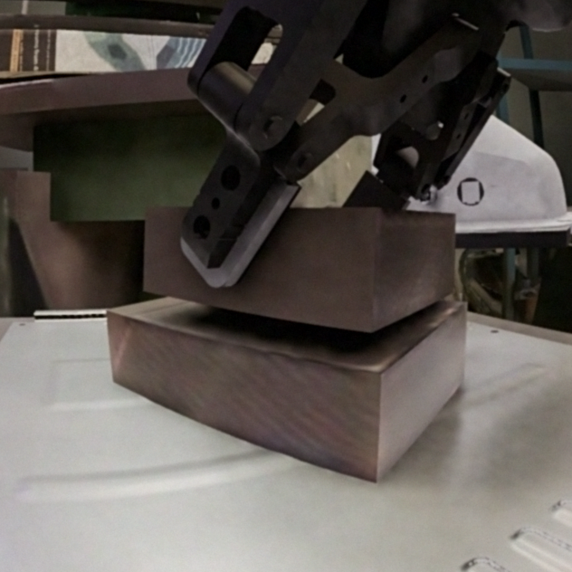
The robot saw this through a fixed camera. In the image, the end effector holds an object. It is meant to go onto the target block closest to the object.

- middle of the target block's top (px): (279, 312)
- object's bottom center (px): (298, 295)
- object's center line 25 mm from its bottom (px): (300, 225)
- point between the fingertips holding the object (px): (282, 264)
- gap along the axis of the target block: 0.6 cm
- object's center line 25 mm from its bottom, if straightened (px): (296, 225)
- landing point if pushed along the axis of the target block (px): (299, 313)
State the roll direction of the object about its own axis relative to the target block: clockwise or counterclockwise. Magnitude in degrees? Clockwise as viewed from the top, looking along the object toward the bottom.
counterclockwise, 1 degree
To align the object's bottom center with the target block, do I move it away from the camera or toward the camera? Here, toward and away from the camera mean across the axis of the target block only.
away
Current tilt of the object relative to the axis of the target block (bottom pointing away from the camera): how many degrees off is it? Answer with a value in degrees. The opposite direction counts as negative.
-3
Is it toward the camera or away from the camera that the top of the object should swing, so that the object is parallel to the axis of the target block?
toward
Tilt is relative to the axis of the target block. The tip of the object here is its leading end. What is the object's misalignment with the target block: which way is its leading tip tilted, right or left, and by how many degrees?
Left, 4 degrees
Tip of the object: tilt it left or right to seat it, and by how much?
Right by 4°
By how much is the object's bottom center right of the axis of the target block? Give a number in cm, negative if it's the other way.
0.7
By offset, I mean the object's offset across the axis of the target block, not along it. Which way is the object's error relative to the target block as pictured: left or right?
Right
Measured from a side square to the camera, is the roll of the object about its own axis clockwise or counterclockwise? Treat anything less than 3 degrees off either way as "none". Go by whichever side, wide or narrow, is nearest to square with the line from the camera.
clockwise
